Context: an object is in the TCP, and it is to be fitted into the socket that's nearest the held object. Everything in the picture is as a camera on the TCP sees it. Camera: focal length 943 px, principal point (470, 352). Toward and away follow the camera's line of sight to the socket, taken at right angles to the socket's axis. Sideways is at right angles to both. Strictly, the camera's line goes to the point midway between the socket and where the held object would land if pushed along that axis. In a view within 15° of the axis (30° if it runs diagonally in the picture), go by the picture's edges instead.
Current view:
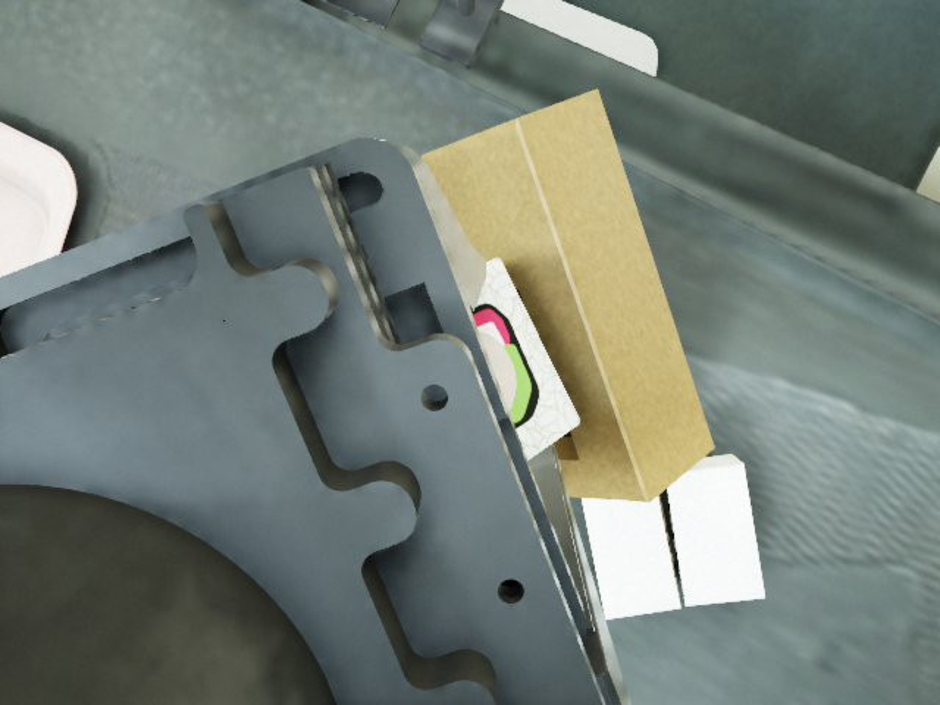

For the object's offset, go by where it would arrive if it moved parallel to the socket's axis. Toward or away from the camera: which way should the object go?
Away from the camera

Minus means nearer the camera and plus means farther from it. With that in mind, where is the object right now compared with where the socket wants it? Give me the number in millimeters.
-8 mm

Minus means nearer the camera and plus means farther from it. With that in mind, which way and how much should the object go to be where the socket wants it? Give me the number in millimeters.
+8 mm

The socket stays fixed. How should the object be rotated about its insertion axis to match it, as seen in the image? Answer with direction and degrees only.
clockwise 10 degrees

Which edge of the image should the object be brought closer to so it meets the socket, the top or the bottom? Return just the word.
bottom

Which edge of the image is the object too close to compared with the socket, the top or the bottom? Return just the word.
top
